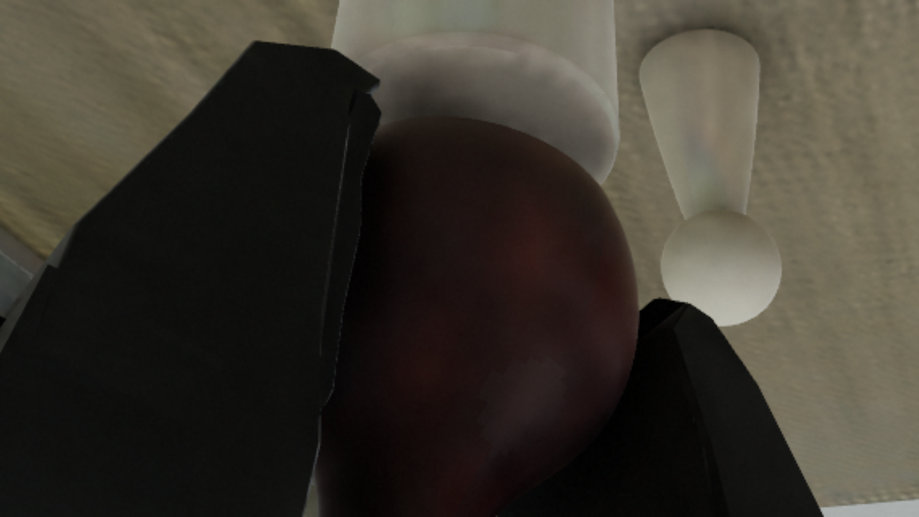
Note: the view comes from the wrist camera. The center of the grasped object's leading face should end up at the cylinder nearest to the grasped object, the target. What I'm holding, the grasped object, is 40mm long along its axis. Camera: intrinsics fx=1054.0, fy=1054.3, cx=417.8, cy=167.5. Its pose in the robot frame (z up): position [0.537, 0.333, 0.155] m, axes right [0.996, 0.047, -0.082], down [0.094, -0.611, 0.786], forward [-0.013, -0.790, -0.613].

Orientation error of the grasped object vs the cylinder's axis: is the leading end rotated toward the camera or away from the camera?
away
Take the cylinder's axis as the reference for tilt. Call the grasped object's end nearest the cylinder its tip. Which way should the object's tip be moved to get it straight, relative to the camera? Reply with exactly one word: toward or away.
toward
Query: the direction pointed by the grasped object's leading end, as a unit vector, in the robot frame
[0.13, -0.08, -0.99]
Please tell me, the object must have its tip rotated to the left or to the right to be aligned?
To the left.
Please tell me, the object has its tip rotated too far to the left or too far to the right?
Too far to the right.
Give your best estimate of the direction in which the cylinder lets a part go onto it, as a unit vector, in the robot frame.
[0.00, 0.00, -1.00]
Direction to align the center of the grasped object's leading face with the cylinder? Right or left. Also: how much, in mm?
1 mm left
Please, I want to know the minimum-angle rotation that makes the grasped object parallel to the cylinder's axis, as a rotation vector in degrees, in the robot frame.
[4, 8, 0]
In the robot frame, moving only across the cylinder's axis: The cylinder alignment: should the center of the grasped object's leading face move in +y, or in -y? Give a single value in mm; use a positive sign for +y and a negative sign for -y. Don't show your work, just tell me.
0
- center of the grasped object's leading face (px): (467, 226)
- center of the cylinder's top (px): (466, 153)
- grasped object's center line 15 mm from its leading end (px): (434, 363)
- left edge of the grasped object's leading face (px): (314, 200)
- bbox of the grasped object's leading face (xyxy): [314, 110, 627, 320]
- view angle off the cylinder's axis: 51°
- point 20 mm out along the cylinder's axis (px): (453, 335)
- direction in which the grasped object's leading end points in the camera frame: [0.21, -0.72, 0.66]
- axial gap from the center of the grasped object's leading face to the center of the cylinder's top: 9 mm
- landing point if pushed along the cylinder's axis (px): (471, 154)
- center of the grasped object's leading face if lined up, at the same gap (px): (461, 225)
